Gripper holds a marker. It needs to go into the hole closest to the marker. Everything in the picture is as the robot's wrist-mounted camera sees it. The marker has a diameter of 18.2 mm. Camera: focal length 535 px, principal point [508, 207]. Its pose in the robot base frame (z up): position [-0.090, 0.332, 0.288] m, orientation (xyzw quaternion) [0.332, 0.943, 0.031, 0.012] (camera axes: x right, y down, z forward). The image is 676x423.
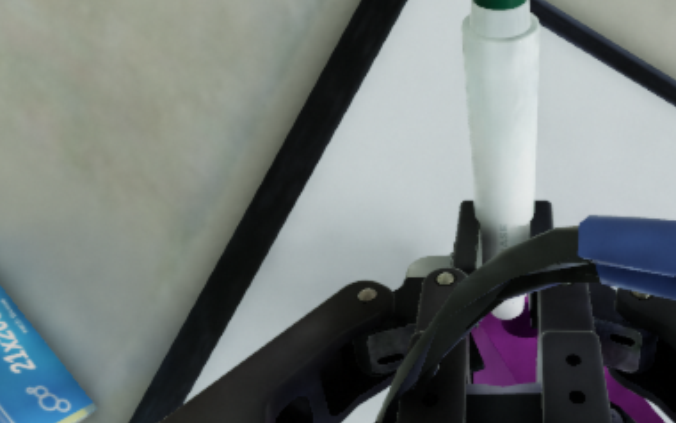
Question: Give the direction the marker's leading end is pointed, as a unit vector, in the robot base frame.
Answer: [0.46, 0.58, -0.68]
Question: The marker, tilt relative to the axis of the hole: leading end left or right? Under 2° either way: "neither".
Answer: neither
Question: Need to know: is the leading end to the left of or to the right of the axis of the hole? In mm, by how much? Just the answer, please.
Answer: 7.5 mm left
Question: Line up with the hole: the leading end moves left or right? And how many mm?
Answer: 7.5 mm right
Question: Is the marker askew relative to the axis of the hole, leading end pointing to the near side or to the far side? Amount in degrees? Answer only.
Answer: 16° to the far side
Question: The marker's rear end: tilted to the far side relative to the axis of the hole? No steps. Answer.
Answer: No
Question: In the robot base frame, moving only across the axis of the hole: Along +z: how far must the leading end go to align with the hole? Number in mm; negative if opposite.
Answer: 3.7
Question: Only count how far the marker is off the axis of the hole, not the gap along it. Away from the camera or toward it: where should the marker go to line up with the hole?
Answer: Toward it
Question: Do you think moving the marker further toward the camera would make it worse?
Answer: No
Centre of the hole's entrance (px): [526, 319]
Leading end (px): [506, 305]
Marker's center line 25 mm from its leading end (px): [505, 264]
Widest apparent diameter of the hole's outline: 52 px
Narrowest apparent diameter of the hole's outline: 35 px
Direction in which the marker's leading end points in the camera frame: [0.01, 0.69, 0.72]
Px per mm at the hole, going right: 2.7
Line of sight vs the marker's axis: 33°
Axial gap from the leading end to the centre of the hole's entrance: 3.2 mm
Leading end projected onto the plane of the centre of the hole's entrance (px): [506, 312]
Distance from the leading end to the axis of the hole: 8.5 mm
